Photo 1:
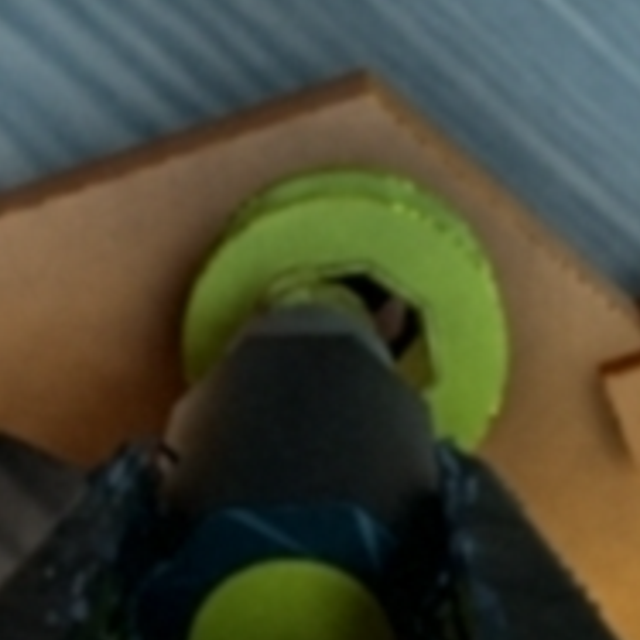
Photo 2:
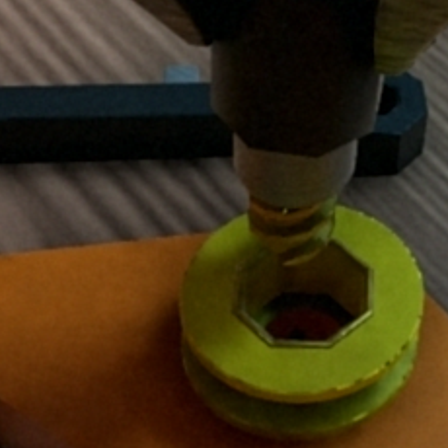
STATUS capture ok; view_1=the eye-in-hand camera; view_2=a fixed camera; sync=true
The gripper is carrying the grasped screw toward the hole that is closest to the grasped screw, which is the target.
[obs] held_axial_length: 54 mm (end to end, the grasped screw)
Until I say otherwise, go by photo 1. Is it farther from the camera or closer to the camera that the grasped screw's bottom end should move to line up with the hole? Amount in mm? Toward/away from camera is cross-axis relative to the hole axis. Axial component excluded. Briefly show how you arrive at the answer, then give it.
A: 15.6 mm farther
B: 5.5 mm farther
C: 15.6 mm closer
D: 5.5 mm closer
Photo 1: leading end at (310, 318), hole at (343, 355)
Photo 2: leading end at (290, 236), hole at (304, 288)
Let g be the gap along the axis, d the offset away from photo 1's camera, and s the offset to the right in photo 1
s ≈ -3.6 mm
In photo 1 it looks -3.5 mm out along the axis: 0.4 g + 0.92 d + 0.03 s = -3.5
In photo 2 it looks 7.4 mm out along the axis: 0.61 g - 0.77 d - 0.18 s = 7.4
Solving: g = 4.1 mm, d = -5.5 mm
So: B
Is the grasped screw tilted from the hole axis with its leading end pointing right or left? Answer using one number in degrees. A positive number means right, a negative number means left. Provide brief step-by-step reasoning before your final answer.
Leading end at (310, 318)
50 mm back along its center line: (295, 623)
If it were straight, that would be at (282, 620)
The difference has a component of 12.4 px right
At about 15.57 px/mm, that's 12.4 / 15.57 = 0.8 mm
Its tail end leans asin(0.8 / 50) = 1° that way, so its leading end points left
So: -1
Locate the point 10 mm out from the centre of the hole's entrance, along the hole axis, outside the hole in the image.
(342, 398)
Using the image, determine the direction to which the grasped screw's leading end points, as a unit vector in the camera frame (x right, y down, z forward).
[0.04, -0.15, 0.99]
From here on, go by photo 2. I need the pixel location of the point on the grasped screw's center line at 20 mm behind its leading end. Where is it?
(296, 139)
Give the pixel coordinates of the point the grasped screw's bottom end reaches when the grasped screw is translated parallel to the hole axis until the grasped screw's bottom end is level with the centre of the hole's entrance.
(289, 254)
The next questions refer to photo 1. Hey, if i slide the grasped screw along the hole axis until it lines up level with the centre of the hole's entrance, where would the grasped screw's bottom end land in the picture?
(312, 302)
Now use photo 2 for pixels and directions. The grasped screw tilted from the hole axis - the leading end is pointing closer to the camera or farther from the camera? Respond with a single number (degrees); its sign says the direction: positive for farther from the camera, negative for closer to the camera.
0
